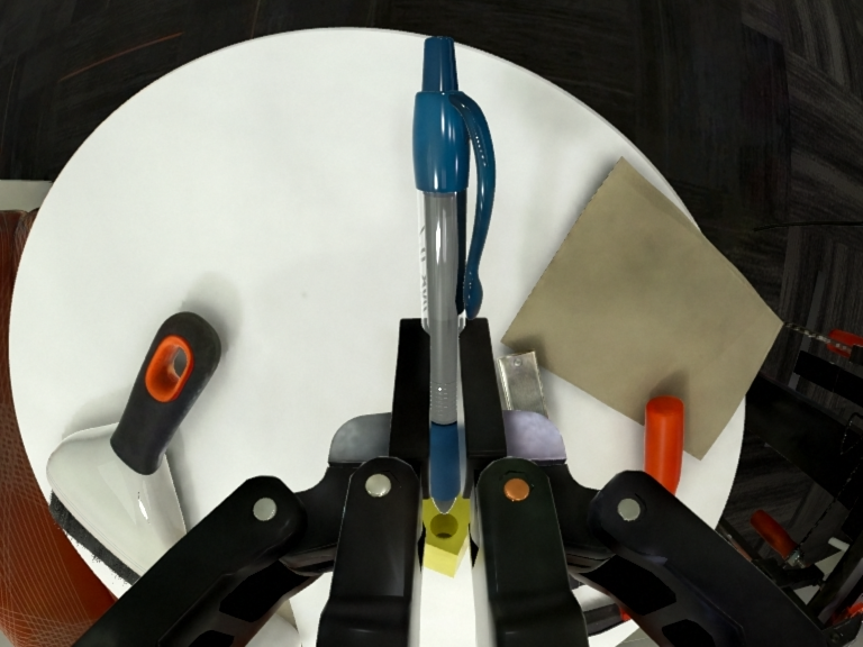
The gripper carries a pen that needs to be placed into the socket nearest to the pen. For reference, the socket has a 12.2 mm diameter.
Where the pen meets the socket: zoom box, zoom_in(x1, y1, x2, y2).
zoom_in(380, 420, 520, 560)
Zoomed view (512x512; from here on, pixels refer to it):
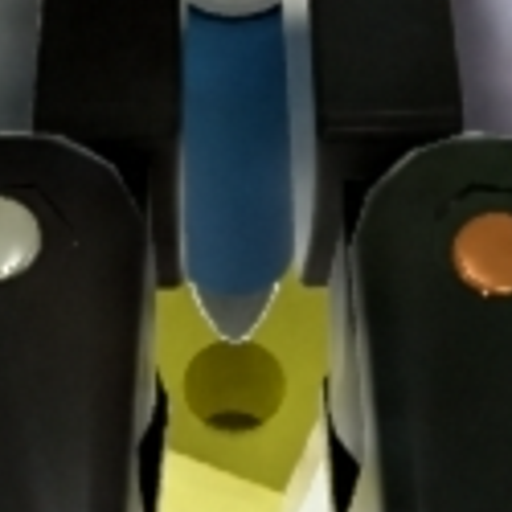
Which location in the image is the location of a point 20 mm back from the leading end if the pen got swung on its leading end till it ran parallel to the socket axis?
(237, 244)
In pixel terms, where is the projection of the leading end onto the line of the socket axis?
(237, 301)
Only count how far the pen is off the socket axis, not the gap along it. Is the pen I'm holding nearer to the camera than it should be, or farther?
It's nearer than it should be.
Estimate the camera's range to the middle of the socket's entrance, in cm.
17.9 cm
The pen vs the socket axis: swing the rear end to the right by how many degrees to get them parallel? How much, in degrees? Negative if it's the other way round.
1
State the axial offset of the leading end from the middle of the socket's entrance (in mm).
26
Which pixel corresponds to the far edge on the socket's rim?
(235, 338)
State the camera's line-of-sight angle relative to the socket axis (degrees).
20
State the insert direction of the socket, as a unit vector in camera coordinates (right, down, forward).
[0.01, 0.75, 0.66]
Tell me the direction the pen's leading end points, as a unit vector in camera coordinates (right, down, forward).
[0.02, 0.83, 0.56]
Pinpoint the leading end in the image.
(234, 325)
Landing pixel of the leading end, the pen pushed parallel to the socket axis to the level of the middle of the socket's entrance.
(231, 406)
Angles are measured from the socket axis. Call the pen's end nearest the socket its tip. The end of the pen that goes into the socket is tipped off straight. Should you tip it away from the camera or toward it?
away
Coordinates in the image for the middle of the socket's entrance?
(234, 385)
